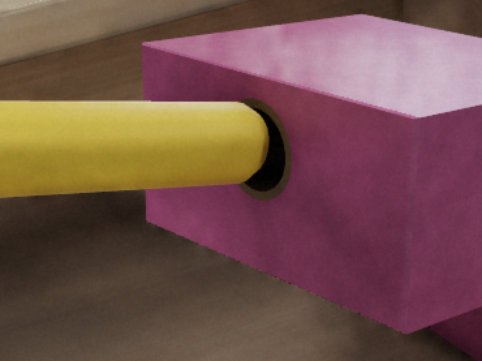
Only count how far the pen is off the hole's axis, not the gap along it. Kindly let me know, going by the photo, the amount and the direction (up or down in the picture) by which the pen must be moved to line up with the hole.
Down, 1.8 mm
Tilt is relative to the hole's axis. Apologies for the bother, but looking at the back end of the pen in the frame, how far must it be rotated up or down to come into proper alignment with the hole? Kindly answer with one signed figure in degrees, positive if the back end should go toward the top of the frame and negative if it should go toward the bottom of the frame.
-8°
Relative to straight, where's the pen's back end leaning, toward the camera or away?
It's leaning toward the camera.
